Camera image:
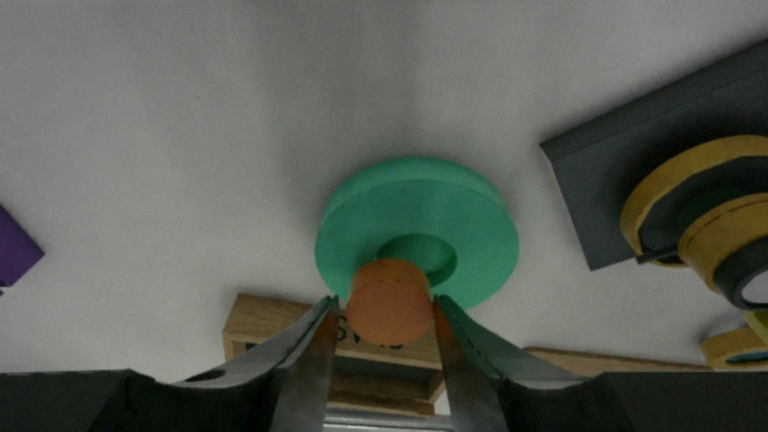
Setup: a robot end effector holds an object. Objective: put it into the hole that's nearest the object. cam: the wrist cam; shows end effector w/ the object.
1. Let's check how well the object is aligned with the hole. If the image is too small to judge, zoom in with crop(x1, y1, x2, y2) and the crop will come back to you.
crop(300, 170, 520, 390)
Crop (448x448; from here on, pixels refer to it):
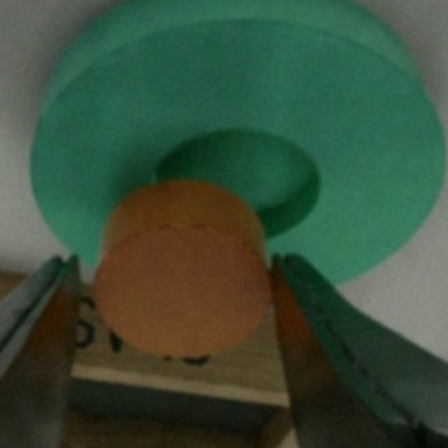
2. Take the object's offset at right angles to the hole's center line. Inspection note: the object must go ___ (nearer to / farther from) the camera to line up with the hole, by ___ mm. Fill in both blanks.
Nearer to, 8.4 mm
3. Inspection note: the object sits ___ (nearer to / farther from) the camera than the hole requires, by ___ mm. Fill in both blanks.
Farther from, 8.4 mm
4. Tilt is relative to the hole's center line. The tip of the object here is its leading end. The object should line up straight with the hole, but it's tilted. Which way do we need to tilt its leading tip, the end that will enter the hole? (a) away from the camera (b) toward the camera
b
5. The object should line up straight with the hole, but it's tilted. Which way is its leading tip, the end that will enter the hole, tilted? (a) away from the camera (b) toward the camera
a
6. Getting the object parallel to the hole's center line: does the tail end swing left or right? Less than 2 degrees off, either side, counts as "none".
none
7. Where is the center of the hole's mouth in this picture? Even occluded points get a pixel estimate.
(235, 190)
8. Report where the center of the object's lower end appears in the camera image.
(183, 245)
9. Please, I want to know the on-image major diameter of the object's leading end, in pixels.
164 px
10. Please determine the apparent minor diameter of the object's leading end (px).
126 px
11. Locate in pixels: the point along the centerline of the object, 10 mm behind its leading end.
(183, 278)
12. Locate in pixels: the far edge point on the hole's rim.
(234, 244)
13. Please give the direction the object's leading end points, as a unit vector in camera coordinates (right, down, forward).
[0.01, -0.48, 0.88]
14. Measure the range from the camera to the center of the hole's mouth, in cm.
15.7 cm
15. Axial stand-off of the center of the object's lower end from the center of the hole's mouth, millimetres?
8.3 mm
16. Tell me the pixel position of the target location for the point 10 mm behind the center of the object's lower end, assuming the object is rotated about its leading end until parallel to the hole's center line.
(182, 284)
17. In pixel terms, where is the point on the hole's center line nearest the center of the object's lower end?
(236, 220)
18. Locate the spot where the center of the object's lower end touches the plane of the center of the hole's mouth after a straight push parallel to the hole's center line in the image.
(183, 216)
